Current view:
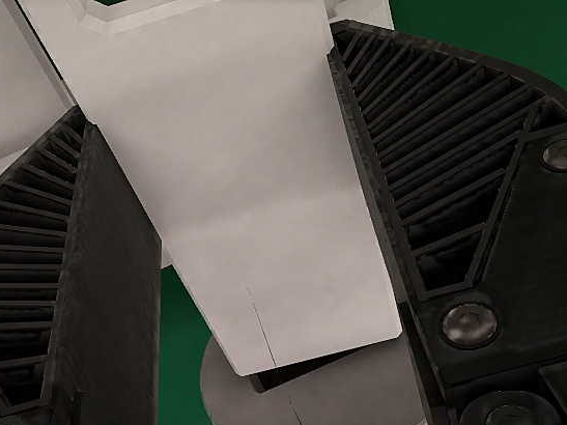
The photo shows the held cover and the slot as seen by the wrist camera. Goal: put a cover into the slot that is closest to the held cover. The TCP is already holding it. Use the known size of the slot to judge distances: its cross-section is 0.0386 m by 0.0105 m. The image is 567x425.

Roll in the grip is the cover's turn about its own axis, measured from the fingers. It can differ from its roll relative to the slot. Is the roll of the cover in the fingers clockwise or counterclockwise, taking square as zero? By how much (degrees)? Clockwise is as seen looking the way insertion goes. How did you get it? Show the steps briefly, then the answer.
Across its leading end, its midline runs from (235, 362) to (399, 321)
Square in the fingers, that would run from (236, 364) to (399, 320)
So it's rolled about 1° clockwise
=> clockwise, 1 degree

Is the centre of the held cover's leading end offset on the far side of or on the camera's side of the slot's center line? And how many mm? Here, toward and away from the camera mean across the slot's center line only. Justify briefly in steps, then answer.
Leading end at (316, 342), slot at (328, 344)
Gap along the axis ≈ 2.9 mm
Pushed straight in, it lands at (320, 350)
Its miss has a component of 2.6 px towards the camera
Scale that way ≈ 3.29 px/mm
Offset = 2.6 / 3.29 = 0.8 mm
=> camera's side, 0.8 mm

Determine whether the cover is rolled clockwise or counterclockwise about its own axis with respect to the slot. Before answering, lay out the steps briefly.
Across its leading end, its midline runs from (235, 362) to (399, 321)
Matched to the slot, that would run from (239, 377) to (394, 307)
So it's rolled about 12° clockwise
=> clockwise

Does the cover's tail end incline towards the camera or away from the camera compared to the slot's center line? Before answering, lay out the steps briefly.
Leading end at (316, 342)
50 mm back along its center line: (251, 180)
If it were straight, that would be at (245, 160)
The difference has a component of 19.1 px towards the camera
At about 3.17 px/mm, that's 19.1 / 3.17 = 6.0 mm
Its tail end leans asin(6.0 / 50) = 7° that way, so its leading end points away from the camera
=> towards

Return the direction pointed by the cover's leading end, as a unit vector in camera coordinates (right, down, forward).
[0.25, 0.60, 0.76]

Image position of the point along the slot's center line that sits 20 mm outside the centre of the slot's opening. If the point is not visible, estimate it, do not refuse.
(305, 283)

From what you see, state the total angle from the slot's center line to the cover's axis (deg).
7 degrees
